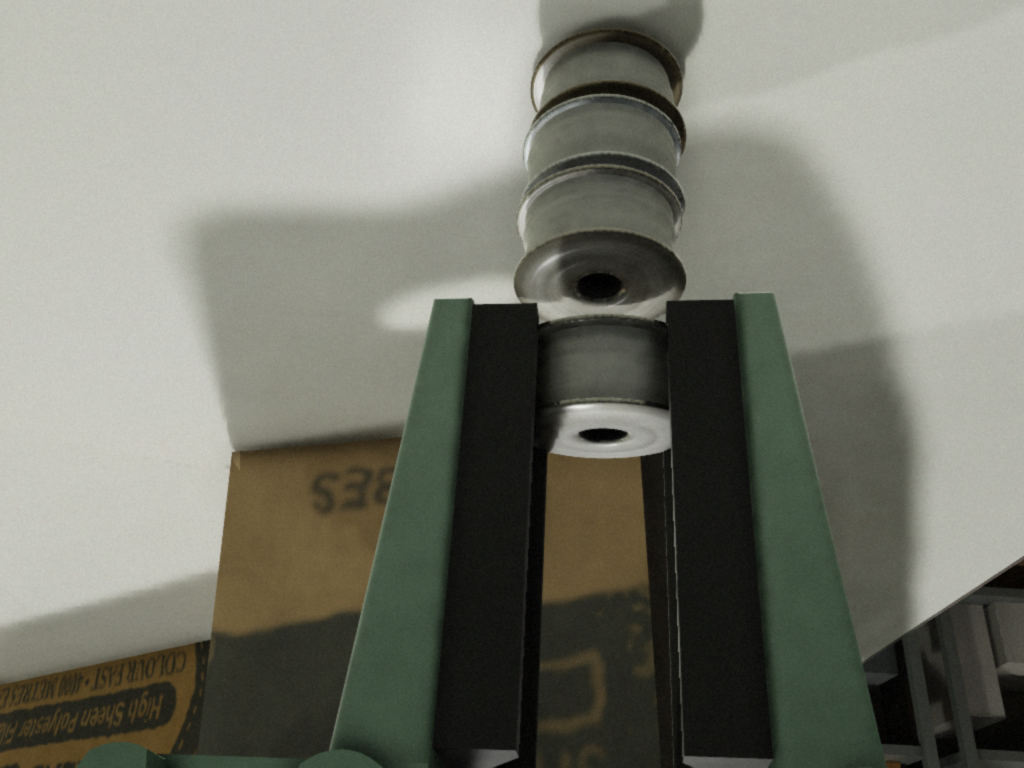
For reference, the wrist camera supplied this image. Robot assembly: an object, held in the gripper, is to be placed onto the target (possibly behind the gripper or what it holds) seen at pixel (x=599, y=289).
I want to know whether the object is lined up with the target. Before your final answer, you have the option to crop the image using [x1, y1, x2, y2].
[460, 150, 850, 540]
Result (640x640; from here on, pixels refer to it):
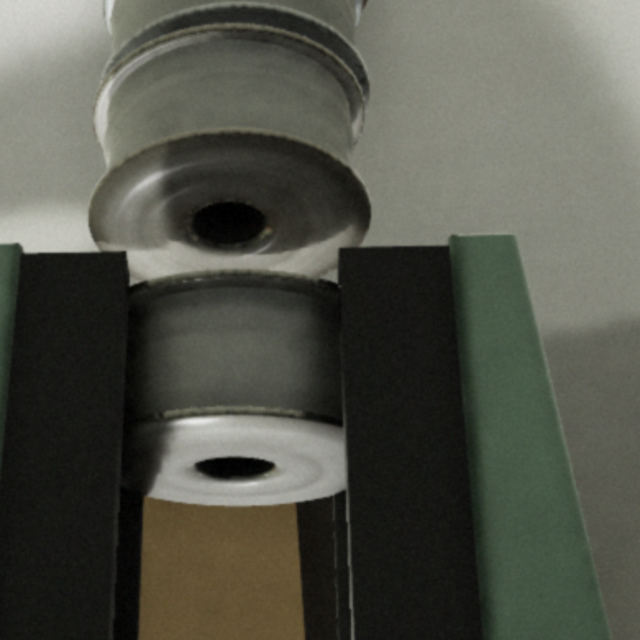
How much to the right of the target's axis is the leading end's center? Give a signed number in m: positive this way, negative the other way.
+0.0004
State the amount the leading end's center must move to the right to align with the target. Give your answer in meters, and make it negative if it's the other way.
-0.0004
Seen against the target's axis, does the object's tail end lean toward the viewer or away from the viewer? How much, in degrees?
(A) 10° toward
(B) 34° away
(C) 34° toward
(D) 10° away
D
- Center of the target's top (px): [228, 229]
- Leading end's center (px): [235, 320]
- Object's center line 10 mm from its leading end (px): [235, 447]
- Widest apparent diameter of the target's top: 283 px
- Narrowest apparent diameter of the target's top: 167 px
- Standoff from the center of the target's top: 0.0087 m
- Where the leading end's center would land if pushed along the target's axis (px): [234, 225]
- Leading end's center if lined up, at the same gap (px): [229, 324]
